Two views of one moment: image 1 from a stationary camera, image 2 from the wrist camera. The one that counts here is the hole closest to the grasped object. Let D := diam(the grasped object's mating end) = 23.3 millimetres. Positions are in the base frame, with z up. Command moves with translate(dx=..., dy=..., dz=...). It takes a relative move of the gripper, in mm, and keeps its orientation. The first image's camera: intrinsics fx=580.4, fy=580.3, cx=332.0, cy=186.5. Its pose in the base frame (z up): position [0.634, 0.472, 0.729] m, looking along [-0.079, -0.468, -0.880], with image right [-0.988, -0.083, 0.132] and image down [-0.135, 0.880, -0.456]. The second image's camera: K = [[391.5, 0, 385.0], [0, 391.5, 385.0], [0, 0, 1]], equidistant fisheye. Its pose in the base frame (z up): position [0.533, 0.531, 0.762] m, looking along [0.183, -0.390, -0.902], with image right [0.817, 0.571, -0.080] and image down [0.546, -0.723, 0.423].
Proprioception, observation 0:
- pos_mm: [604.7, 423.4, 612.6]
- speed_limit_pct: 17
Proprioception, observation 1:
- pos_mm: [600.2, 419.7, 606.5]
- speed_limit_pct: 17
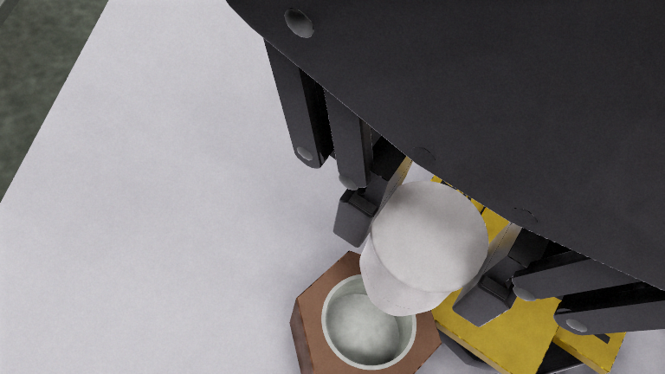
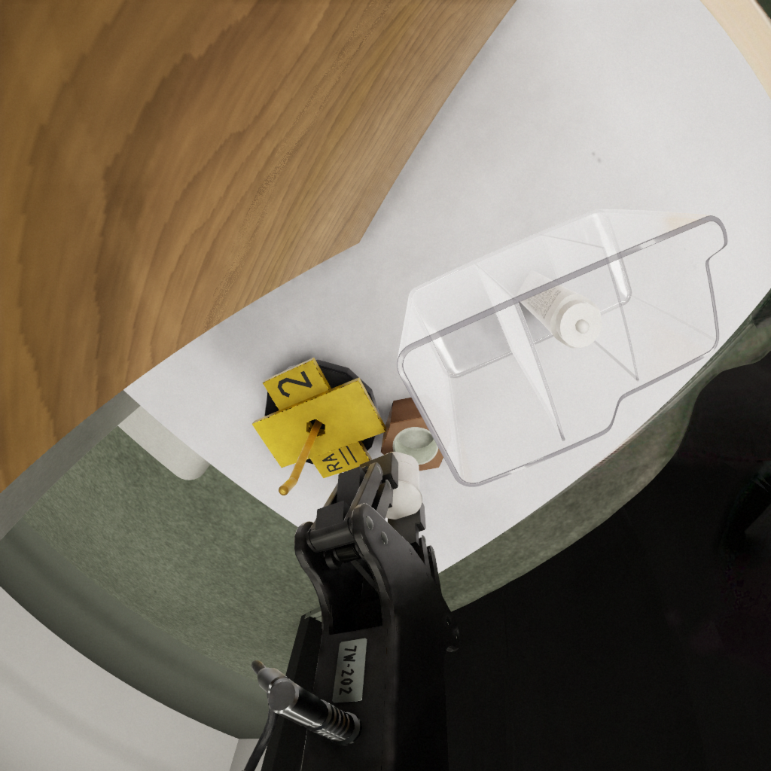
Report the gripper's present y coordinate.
419.7
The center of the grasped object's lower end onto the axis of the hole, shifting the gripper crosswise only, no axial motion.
translate(dx=5.3, dy=8.8, dz=0.0)
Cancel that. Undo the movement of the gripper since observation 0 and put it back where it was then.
translate(dx=4.5, dy=3.7, dz=6.1)
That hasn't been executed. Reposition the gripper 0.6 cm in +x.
translate(dx=6.0, dy=0.0, dz=0.0)
